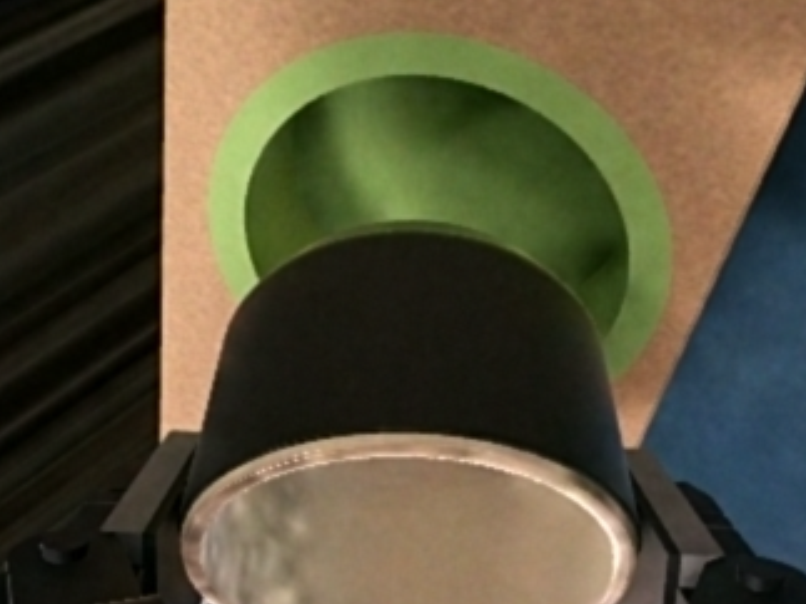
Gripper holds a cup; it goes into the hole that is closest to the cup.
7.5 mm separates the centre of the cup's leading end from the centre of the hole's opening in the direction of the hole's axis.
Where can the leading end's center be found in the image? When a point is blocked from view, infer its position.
(412, 329)
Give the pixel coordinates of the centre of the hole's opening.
(429, 257)
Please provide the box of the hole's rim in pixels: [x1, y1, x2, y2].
[243, 74, 629, 402]
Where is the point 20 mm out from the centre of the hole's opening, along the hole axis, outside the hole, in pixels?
(399, 336)
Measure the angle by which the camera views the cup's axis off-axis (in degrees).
49°
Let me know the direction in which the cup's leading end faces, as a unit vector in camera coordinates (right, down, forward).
[0.03, -0.74, 0.67]
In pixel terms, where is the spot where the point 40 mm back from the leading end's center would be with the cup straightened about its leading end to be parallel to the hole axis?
(342, 525)
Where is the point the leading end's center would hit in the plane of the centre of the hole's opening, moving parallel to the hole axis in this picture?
(423, 301)
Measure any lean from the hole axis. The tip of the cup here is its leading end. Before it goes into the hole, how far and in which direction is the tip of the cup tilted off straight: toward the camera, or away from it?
7° toward the camera
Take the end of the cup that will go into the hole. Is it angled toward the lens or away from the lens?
Toward the lens
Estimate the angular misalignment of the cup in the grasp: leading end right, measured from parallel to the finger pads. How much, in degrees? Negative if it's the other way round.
0
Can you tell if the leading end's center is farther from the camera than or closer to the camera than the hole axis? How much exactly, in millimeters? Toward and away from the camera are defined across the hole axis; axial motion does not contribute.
farther, 9 mm
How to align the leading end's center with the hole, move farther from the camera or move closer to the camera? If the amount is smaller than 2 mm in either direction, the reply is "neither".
closer
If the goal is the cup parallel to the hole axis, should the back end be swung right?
no
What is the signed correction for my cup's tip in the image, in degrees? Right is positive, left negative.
14°
